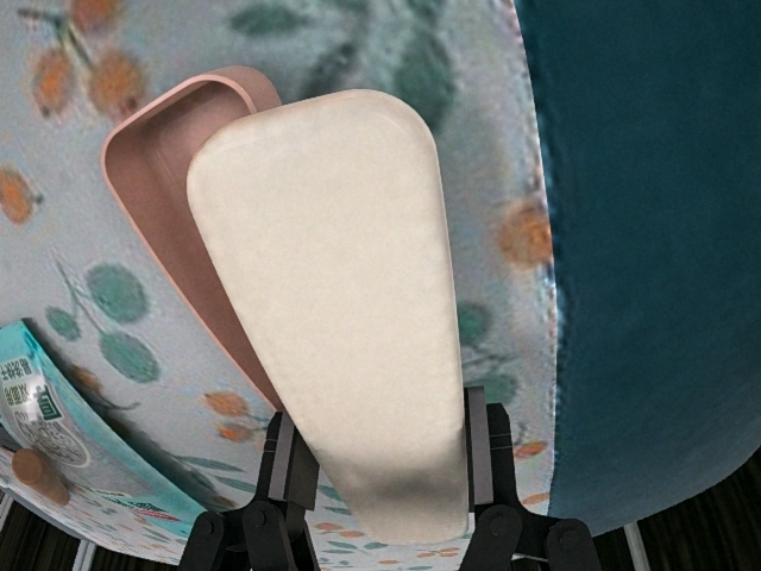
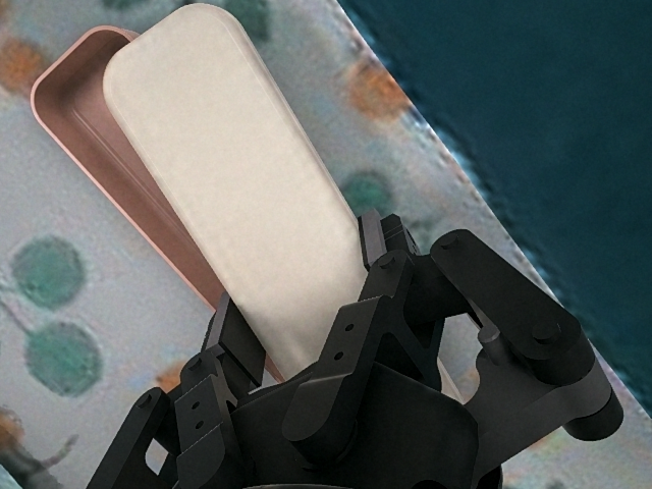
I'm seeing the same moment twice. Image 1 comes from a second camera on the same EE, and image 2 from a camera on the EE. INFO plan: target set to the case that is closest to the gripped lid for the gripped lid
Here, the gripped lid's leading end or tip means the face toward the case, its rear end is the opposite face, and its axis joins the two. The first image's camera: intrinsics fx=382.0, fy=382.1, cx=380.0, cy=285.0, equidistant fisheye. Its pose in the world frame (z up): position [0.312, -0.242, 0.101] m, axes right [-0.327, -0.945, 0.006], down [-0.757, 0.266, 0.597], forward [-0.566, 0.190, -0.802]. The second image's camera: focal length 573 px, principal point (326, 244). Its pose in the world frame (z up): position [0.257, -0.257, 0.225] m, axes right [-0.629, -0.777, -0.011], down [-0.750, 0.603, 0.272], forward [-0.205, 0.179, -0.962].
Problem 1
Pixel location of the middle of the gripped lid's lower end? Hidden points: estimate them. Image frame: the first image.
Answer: (385, 431)
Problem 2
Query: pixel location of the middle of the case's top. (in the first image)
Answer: (322, 390)
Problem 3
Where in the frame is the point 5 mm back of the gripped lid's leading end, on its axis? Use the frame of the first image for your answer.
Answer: (384, 443)
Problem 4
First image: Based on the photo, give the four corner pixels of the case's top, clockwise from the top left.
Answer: (85, 149), (231, 52), (449, 488), (363, 501)
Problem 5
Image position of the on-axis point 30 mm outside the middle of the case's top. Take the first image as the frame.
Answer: (313, 473)
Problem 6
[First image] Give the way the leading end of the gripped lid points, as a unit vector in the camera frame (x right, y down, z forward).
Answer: [0.06, -0.55, 0.83]
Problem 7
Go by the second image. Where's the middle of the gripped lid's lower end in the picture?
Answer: (311, 285)
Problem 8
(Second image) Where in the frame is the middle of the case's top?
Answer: (250, 268)
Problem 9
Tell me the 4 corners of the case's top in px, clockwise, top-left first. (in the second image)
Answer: (14, 98), (109, 8), (453, 415), (362, 476)
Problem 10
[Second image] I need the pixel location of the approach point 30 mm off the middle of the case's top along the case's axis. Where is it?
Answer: (237, 298)
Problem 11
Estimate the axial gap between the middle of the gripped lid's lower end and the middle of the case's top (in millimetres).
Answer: 8.9 mm
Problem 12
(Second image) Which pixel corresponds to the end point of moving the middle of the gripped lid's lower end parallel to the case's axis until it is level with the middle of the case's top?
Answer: (312, 277)
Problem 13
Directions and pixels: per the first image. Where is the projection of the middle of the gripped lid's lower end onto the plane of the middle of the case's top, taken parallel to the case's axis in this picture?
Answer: (385, 409)
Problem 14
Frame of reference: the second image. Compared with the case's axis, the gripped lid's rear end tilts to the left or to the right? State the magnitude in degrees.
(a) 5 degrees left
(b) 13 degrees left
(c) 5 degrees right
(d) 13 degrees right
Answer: a
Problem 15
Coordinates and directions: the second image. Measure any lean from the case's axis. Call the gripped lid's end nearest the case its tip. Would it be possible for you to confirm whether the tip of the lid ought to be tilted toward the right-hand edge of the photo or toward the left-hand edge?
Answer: It ought to be tilted toward the left-hand edge.
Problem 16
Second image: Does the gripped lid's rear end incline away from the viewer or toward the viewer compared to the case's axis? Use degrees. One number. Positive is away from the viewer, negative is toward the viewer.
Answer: -1
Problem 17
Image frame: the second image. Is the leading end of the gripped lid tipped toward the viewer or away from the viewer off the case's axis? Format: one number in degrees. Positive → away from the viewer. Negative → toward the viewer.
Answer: 1
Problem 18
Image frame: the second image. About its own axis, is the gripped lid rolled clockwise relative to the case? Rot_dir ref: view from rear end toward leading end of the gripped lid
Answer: yes
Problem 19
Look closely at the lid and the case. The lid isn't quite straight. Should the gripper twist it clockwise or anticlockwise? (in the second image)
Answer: anticlockwise
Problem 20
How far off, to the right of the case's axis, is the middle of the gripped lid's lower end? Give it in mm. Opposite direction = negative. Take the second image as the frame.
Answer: 22.9
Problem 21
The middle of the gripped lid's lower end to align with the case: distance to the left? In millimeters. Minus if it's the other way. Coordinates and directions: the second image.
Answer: 22.9
